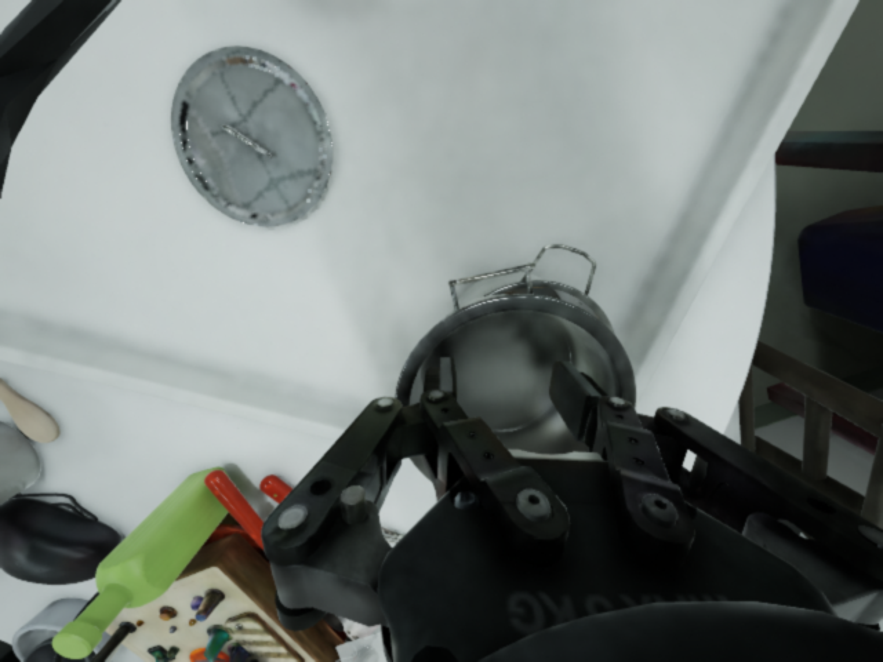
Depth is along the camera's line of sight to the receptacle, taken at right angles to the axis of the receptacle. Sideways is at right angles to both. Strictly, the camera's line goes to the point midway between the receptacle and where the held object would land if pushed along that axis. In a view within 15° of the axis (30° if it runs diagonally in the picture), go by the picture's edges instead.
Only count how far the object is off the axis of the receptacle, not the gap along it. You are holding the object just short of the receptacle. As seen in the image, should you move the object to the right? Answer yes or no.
Yes

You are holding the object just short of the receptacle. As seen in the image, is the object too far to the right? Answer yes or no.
No

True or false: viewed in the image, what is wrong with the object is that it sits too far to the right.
False
